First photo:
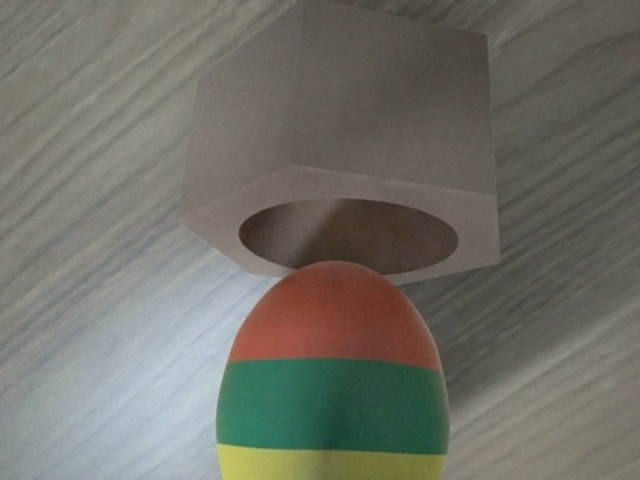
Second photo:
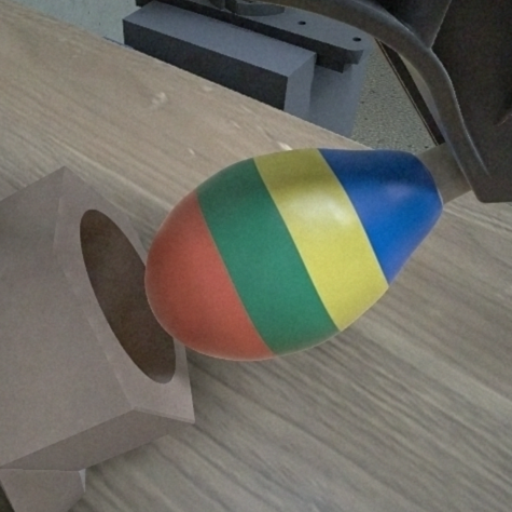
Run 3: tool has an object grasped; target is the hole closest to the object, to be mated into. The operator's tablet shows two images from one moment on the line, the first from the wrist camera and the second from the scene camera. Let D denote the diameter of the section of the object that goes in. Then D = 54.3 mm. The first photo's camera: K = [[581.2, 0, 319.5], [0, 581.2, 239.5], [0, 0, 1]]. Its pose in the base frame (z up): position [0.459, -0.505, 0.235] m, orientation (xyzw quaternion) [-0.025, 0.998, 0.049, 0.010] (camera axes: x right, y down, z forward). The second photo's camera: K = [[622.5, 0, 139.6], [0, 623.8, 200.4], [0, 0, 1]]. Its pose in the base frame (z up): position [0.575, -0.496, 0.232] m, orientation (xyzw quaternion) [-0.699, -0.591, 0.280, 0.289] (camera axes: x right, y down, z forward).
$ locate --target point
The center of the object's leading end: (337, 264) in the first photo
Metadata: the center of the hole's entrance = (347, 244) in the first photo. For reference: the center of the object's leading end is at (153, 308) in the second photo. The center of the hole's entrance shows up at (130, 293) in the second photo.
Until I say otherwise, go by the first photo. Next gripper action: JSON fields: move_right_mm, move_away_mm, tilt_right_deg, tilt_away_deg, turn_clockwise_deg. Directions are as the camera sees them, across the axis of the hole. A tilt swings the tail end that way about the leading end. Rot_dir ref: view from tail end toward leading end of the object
{"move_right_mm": 2.4, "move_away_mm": -8.5, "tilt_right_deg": -1, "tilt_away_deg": -1, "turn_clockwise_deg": 0}
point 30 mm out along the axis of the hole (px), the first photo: (342, 360)
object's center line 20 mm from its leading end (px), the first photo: (335, 338)
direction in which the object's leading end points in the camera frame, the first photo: [0.04, -0.94, 0.34]
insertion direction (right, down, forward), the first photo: [0.05, -0.93, 0.35]
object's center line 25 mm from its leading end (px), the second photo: (226, 274)
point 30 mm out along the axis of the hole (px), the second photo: (219, 250)
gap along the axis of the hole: 3.0 mm
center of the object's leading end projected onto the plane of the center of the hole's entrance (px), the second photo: (145, 312)
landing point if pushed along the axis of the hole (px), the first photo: (337, 254)
